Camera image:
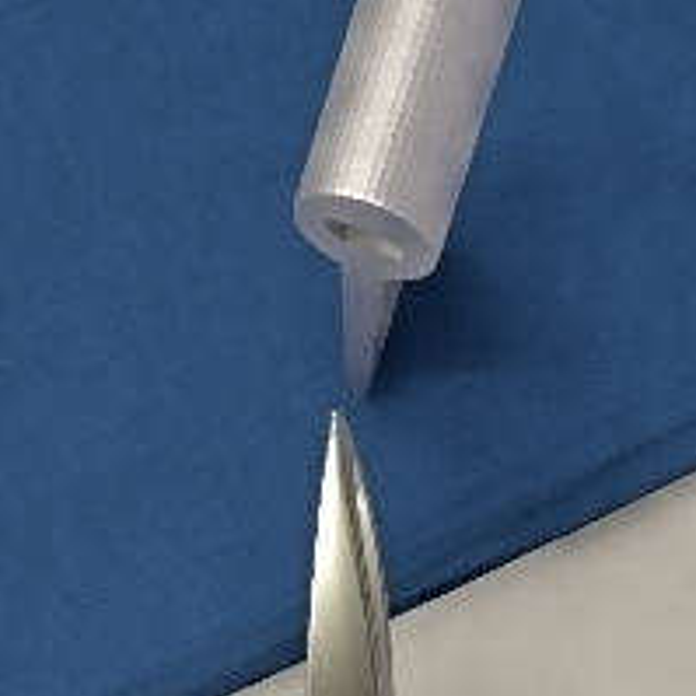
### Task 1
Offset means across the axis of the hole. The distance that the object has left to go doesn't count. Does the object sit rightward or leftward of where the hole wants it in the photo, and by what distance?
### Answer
Rightward, 3.0 mm
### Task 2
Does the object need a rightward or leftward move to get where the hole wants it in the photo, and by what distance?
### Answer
Leftward, 3.0 mm
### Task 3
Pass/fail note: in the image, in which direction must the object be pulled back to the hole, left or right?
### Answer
Left
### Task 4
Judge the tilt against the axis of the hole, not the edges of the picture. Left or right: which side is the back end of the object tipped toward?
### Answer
Right
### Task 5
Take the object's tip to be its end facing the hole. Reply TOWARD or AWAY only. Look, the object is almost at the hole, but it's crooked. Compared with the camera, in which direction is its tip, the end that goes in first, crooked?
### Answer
TOWARD
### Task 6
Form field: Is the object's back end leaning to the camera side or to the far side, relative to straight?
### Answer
The back end leans 10.5° to the far side.
